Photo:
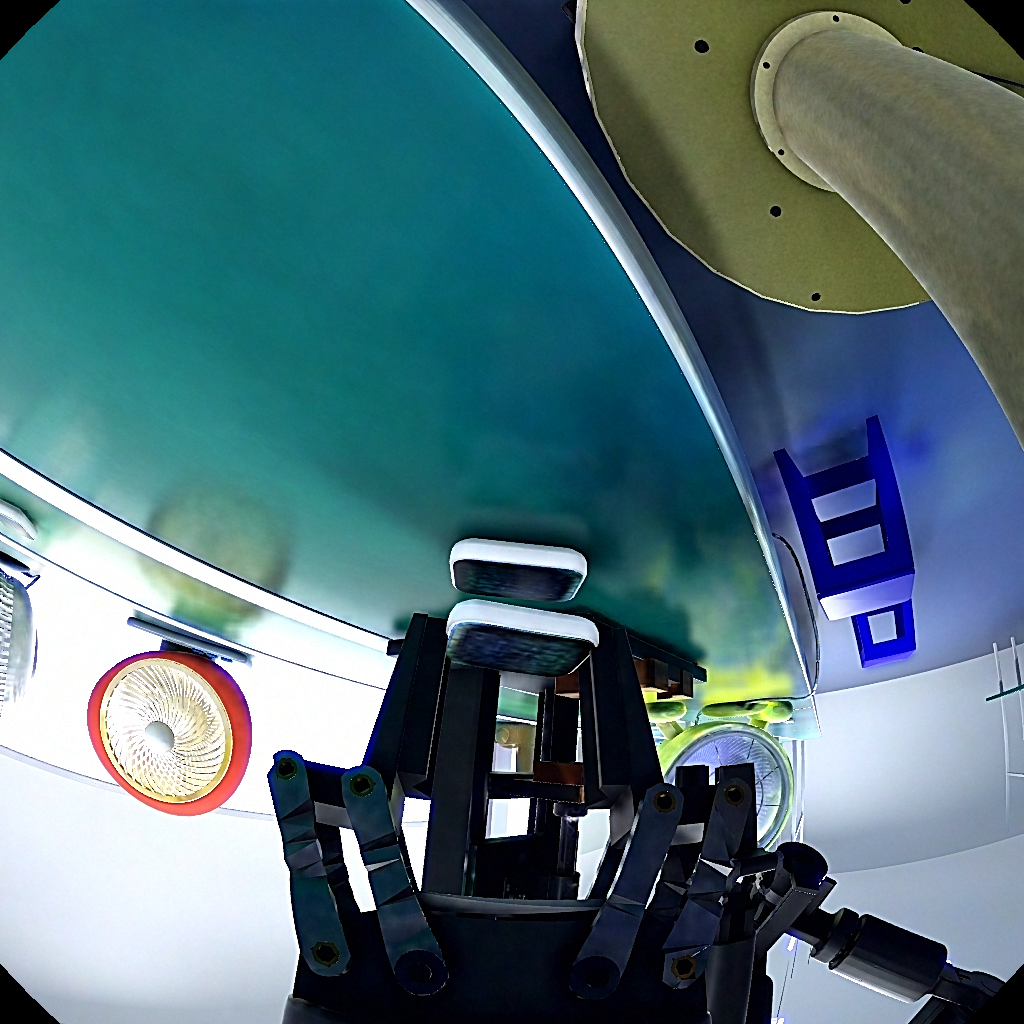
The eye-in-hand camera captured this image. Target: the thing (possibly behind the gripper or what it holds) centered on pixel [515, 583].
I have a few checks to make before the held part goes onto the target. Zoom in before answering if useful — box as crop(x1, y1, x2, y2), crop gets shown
crop(390, 490, 650, 750)
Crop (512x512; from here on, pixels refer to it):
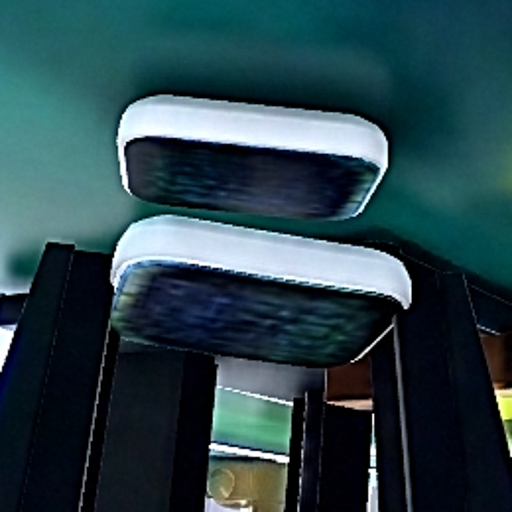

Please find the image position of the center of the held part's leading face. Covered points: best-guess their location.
(252, 265)

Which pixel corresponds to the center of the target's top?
(247, 184)

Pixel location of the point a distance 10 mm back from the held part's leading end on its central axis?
(249, 319)

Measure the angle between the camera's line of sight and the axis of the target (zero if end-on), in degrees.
70°

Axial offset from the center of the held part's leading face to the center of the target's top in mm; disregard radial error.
17.3 mm

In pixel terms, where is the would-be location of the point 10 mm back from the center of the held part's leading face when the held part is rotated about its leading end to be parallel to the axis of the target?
(247, 322)

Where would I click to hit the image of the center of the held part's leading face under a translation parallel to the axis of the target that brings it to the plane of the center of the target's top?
(260, 172)

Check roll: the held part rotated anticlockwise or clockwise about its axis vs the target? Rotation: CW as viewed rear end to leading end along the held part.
clockwise

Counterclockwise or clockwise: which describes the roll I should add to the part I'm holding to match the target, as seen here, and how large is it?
Counterclockwise, 9°.

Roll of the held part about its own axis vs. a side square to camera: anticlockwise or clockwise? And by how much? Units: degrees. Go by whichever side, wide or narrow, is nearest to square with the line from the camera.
clockwise, 13°

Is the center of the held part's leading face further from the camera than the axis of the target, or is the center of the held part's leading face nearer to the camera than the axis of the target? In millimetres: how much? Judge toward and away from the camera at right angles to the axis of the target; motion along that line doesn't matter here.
nearer, 7.1 mm

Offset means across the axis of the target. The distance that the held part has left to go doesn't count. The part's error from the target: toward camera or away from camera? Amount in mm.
Toward camera, 7.1 mm.

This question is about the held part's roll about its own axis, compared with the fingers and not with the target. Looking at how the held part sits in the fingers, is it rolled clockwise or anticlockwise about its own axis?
clockwise

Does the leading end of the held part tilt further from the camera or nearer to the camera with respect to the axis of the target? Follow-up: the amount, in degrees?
further, 11°

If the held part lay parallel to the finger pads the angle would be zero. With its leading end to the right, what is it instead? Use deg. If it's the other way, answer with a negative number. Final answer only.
0
